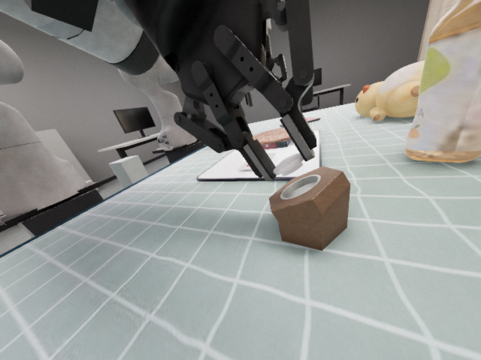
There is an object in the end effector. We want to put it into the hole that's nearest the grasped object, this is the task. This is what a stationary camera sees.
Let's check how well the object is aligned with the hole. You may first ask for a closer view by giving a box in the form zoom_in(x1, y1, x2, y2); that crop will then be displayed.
zoom_in(260, 130, 360, 230)
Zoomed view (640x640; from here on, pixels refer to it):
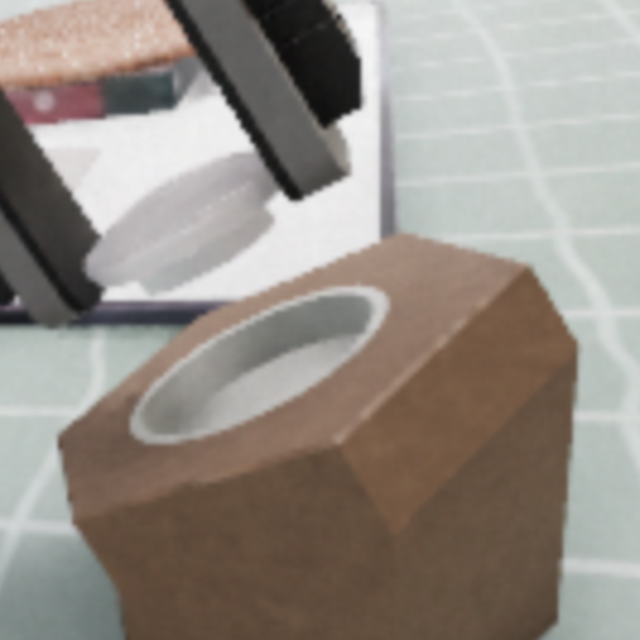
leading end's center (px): (208,256)
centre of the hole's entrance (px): (250,362)
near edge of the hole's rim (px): (273,401)
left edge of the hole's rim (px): (141,421)
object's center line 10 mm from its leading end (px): (168,194)
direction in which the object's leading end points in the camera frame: [0.56, 0.83, 0.08]
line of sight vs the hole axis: 71°
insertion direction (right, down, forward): [0.56, 0.82, 0.09]
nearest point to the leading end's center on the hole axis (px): (189,267)
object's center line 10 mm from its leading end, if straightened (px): (169,194)
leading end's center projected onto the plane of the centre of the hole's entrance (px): (269,351)
